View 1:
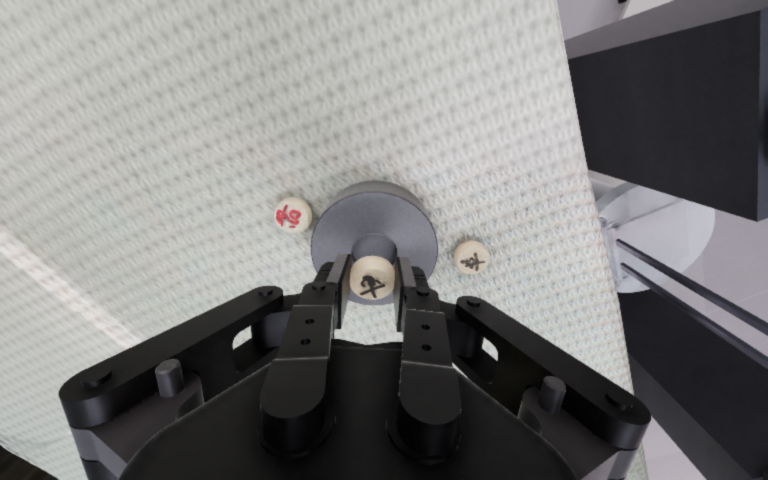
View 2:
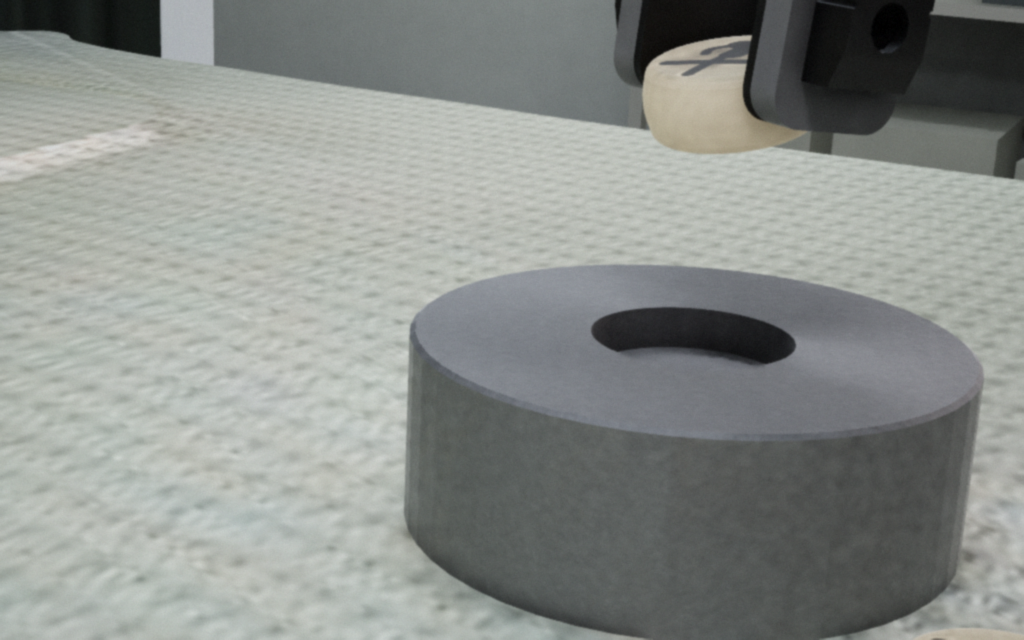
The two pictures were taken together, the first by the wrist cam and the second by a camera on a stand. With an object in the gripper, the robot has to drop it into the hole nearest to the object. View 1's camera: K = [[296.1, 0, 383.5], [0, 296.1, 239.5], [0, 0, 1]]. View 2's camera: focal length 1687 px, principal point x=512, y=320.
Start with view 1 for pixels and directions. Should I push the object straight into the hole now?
Not yet. Swing the object's tail end 12 deg to the near side, pivoting on its leading end. Move the object 4.6 mm to the far side. Then slide it straight in.
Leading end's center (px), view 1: x=372, y=271
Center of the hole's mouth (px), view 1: x=374, y=253
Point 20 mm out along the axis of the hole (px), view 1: x=373, y=269
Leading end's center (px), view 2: x=734, y=129
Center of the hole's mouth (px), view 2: x=692, y=336
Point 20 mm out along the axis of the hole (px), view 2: x=703, y=202
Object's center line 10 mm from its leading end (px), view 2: x=728, y=61
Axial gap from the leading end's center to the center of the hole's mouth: 30.3 mm
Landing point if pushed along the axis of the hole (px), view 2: x=717, y=332
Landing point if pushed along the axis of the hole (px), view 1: x=374, y=247
